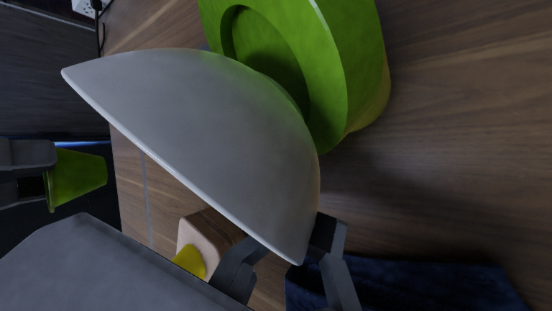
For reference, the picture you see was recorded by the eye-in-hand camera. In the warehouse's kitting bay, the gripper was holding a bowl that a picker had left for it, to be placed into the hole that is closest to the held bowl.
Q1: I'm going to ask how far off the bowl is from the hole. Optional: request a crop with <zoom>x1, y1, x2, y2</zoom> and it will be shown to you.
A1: <zoom>50, 0, 340, 290</zoom>
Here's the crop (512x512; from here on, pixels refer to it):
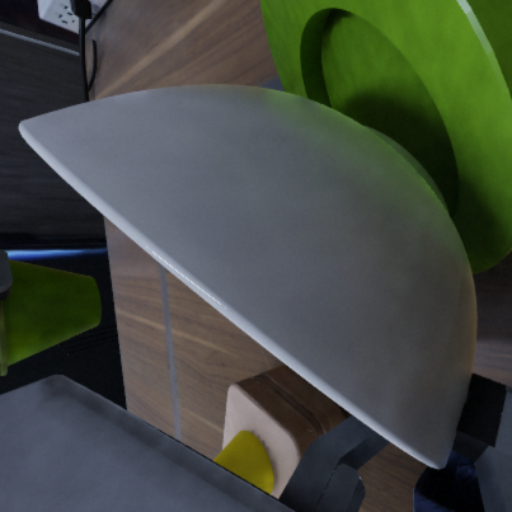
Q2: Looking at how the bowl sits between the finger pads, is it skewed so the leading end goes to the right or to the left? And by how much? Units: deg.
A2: 15° right
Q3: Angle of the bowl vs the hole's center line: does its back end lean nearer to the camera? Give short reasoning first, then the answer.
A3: If it were straight, the bowl would be seen about 65° from end-on
It's seen about 63° from end-on
Its back end leans 65 - 63 = 2° nearer to the camera, so its leading end points further from the camera
Final answer: yes
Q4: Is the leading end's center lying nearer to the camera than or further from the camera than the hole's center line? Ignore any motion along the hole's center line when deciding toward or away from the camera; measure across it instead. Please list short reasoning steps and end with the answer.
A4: Leading end at (388, 192), hole at (373, 144)
Gap along the axis ≈ 4.6 mm
Pushed straight in, it lands at (396, 185)
Its miss has a component of 3.5 px further from the camera
Scale that way ≈ 1.2 px/mm
Offset = 3.5 / 1.2 = 2.9 mm
Final answer: further
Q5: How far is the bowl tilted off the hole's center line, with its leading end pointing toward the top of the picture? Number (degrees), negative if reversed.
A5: 8
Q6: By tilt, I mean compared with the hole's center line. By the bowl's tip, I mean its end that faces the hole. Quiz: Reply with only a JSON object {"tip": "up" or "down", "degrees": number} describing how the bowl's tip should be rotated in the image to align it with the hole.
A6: {"tip": "down", "degrees": 8}
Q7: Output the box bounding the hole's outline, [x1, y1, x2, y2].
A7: [300, 7, 458, 234]
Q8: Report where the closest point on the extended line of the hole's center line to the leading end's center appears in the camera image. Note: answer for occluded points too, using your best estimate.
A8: (364, 150)
